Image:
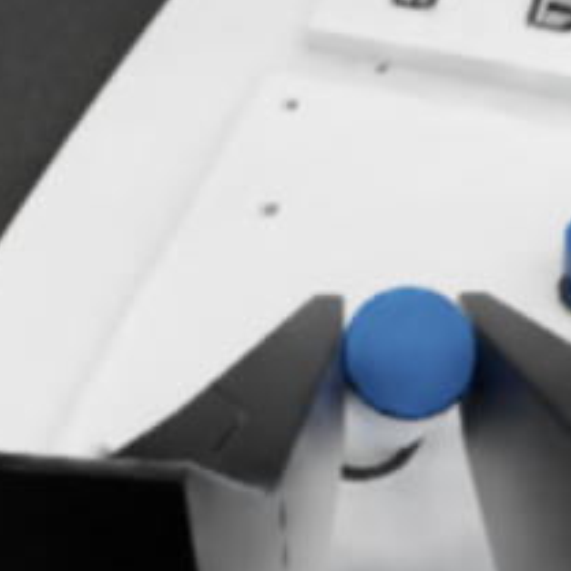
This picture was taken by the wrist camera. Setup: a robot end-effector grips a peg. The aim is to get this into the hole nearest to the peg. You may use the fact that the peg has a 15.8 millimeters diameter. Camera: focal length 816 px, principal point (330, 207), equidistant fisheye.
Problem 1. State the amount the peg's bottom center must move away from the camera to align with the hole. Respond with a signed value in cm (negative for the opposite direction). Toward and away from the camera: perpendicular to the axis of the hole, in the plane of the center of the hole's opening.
-0.01
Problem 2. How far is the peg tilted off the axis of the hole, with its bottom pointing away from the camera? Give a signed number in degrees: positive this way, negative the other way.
+16
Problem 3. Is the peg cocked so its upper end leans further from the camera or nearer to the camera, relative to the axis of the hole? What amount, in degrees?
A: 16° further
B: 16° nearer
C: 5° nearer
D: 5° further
B
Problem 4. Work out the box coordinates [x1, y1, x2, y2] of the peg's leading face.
[343, 360, 434, 450]
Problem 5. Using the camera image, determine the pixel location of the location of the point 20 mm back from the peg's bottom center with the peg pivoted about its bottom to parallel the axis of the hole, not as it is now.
(377, 357)
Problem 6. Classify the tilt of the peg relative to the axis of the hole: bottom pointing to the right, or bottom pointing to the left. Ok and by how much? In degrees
4° left
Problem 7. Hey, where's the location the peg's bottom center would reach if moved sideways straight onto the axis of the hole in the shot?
(360, 413)
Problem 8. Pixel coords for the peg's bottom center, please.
(389, 405)
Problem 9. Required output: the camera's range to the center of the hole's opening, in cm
14.7 cm
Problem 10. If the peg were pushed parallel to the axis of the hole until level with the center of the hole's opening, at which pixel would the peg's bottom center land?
(391, 415)
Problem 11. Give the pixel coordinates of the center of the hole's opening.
(363, 423)
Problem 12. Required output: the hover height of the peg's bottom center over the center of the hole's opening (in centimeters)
0.49
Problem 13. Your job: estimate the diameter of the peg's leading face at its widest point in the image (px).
91
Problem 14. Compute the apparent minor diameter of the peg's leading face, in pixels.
89
